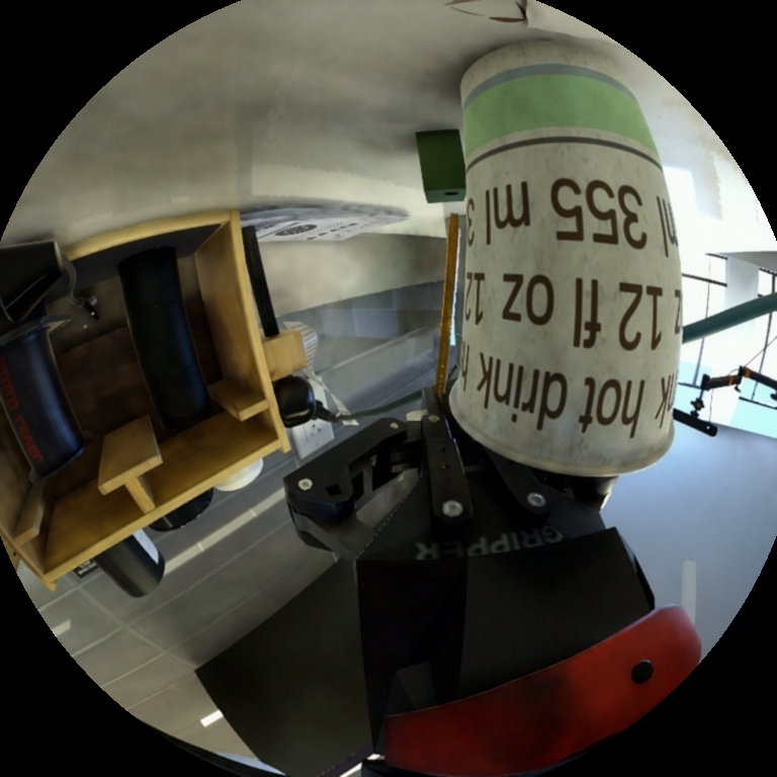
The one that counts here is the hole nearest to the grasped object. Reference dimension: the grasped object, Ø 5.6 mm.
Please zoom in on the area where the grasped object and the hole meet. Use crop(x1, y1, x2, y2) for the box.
crop(400, 160, 510, 270)
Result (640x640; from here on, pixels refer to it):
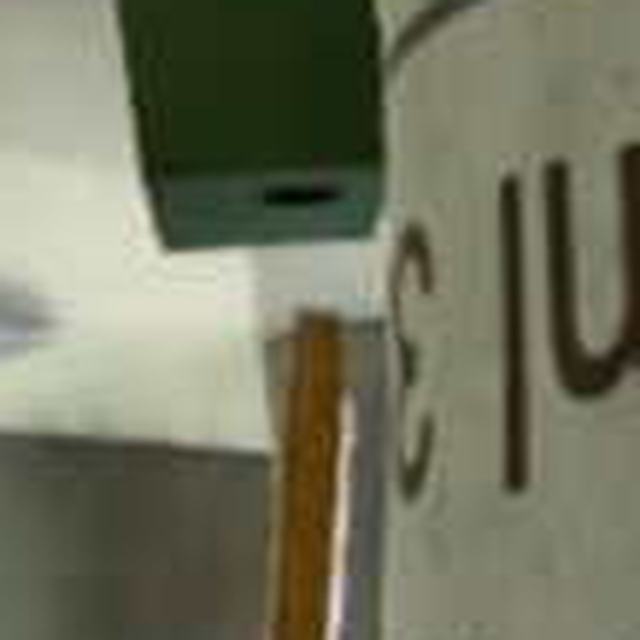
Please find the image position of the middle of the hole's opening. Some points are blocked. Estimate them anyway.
(299, 195)
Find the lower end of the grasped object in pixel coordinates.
(319, 309)
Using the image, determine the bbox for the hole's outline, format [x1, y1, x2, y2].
[258, 185, 341, 205]
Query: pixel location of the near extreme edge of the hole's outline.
(298, 186)
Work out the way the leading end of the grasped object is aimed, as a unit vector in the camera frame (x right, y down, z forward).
[0.02, -0.88, -0.47]
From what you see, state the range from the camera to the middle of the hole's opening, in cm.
14.4 cm
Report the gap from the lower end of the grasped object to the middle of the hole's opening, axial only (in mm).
9.9 mm
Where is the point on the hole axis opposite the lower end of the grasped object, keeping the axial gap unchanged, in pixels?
(313, 308)
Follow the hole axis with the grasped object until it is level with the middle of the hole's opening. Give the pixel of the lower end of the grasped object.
(305, 196)
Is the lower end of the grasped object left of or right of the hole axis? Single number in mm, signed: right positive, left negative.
+0.5
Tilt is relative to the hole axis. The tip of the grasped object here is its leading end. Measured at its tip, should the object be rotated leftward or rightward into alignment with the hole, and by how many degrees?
Leftward, 9°
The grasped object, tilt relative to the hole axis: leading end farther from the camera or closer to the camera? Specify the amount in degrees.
closer, 2°
